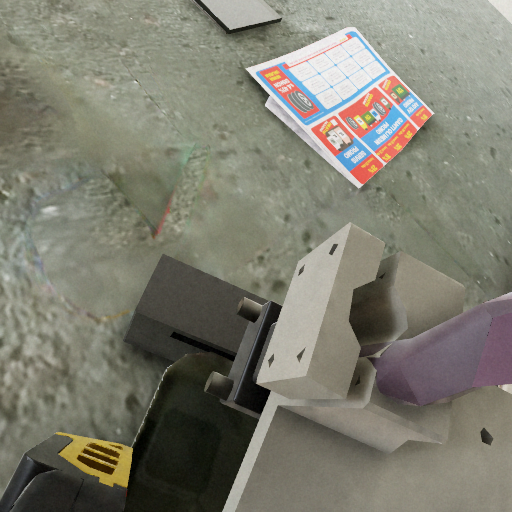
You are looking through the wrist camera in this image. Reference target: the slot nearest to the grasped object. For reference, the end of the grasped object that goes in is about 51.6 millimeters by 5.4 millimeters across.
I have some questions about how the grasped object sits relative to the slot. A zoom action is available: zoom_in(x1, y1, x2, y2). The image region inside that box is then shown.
zoom_in(110, 212, 410, 512)
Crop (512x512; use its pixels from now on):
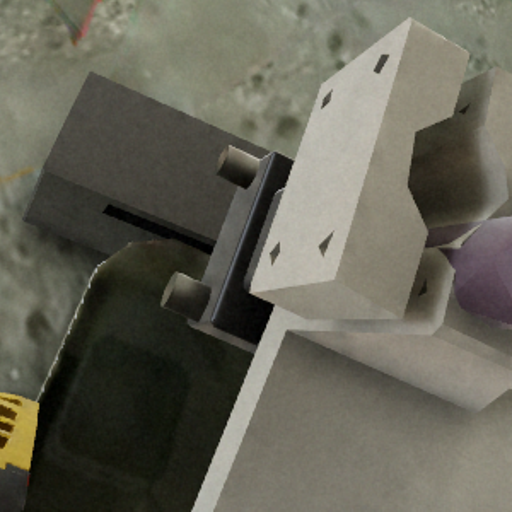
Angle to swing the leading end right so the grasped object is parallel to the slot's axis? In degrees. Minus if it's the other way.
-1.4
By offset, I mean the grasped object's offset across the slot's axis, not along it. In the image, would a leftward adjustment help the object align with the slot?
Yes
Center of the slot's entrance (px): (193, 244)
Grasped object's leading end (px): (209, 256)
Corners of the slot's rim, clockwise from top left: (108, 203), (282, 274), (271, 280), (102, 212)
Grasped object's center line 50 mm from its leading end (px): (147, 452)
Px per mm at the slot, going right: 3.5
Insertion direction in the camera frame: [0.24, -0.78, 0.58]
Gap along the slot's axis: 2.0 mm
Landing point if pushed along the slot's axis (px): (211, 249)
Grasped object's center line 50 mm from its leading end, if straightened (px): (152, 453)
